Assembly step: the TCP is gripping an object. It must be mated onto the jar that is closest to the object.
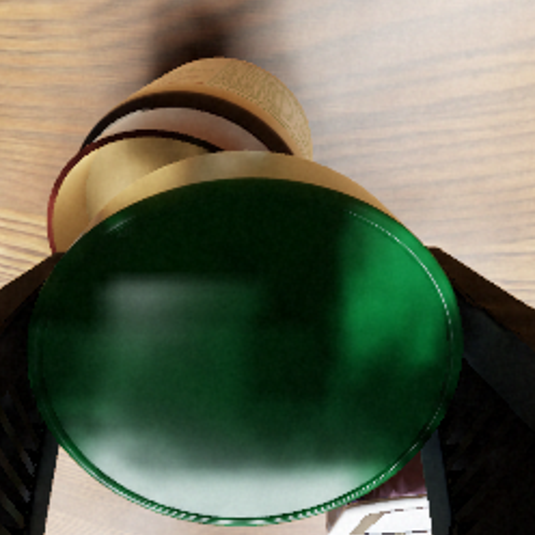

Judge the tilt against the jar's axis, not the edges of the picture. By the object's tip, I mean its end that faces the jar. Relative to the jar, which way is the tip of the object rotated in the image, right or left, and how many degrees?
Left, 5 degrees
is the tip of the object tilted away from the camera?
yes
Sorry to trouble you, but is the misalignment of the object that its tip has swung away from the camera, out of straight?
Yes
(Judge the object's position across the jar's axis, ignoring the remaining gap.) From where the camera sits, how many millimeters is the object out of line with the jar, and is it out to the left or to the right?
21 mm, to the right
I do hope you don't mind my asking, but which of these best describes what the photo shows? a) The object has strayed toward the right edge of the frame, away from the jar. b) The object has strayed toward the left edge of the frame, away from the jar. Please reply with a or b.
a
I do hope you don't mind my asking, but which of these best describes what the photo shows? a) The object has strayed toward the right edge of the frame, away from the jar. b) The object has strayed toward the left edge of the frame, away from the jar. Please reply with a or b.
a
